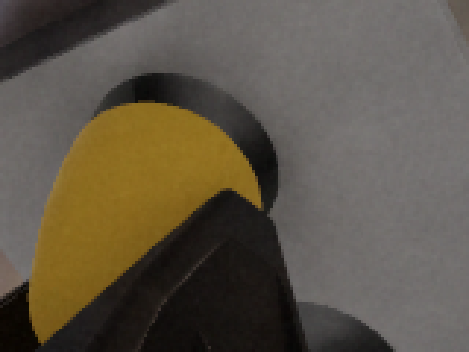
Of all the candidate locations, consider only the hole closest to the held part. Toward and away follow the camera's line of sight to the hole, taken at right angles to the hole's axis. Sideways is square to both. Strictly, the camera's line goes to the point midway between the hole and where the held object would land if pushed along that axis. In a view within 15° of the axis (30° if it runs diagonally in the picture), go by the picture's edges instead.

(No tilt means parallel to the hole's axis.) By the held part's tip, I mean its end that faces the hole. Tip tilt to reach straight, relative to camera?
5° toward the camera.
